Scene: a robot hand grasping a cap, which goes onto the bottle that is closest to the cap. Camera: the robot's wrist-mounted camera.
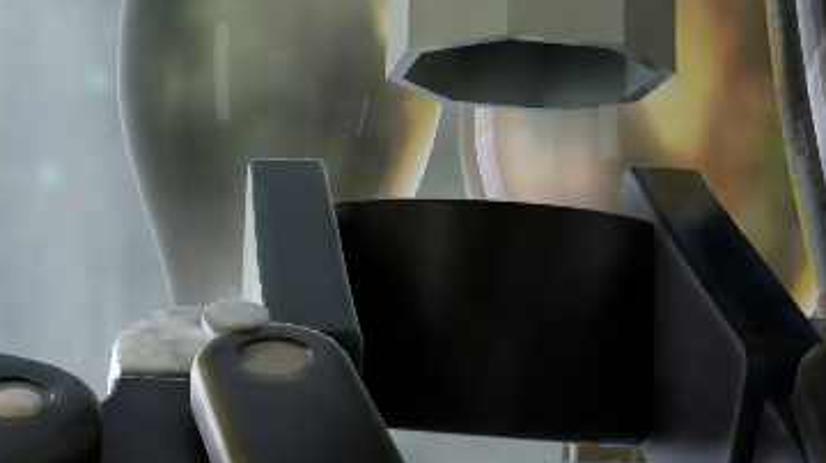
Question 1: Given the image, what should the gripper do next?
Tilt the cap's tail end 5° toward the camera, pivoting on its leading end. Shift the cap 0.0032 m right and 0.0075 m toward the camera. Then push it straight on.

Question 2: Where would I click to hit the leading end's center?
(487, 216)

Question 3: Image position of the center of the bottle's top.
(525, 77)

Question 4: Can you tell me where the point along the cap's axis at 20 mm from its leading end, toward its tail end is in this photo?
(478, 435)

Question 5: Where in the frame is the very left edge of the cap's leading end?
(320, 207)

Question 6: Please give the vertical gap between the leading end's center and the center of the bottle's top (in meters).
0.0113 m

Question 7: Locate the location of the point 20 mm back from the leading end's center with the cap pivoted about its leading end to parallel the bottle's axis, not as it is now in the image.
(483, 434)

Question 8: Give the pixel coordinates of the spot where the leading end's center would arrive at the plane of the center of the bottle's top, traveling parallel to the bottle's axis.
(489, 98)
